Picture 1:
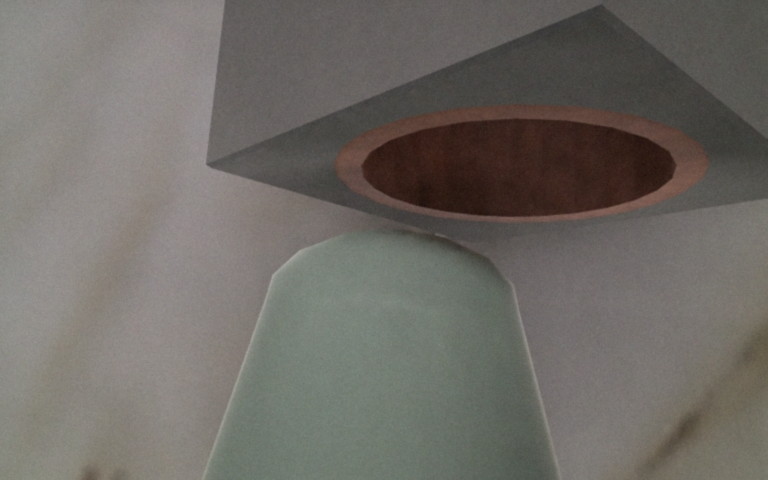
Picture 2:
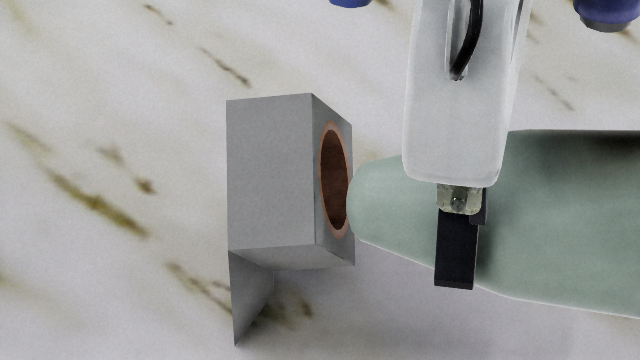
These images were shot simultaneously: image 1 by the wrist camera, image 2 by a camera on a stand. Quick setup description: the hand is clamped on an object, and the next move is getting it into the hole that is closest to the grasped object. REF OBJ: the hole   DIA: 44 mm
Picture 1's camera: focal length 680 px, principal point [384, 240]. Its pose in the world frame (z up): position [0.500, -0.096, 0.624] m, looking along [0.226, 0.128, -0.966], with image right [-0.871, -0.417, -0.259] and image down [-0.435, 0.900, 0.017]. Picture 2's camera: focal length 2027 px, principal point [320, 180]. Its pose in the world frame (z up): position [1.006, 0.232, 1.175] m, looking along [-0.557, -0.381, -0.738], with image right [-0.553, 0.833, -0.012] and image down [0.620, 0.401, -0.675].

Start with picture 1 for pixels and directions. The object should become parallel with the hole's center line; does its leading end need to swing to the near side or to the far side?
far side
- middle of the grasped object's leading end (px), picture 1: [397, 229]
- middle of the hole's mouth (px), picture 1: [512, 178]
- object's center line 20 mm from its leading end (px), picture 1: [389, 368]
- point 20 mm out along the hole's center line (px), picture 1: [510, 314]
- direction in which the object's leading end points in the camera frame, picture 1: [0.06, -1.00, 0.04]
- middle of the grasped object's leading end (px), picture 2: [346, 199]
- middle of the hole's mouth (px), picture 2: [334, 179]
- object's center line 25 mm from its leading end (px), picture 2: [404, 204]
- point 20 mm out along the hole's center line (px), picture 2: [379, 176]
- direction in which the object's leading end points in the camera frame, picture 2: [-0.98, -0.08, 0.18]
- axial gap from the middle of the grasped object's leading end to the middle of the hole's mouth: 8.5 mm
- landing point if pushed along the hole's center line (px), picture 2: [327, 201]
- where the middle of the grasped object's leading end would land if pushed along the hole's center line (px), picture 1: [399, 173]

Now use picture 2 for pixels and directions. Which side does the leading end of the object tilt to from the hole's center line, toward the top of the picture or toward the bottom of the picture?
up

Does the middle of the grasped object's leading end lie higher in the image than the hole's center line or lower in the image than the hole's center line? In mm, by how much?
lower, 8.9 mm

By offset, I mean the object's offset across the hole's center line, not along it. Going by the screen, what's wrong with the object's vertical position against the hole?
It's low

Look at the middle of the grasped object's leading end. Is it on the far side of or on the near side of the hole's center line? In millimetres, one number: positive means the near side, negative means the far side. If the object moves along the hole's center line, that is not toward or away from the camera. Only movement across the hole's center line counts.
13.8

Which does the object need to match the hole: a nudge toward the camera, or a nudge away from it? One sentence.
It needs a nudge away from the camera.
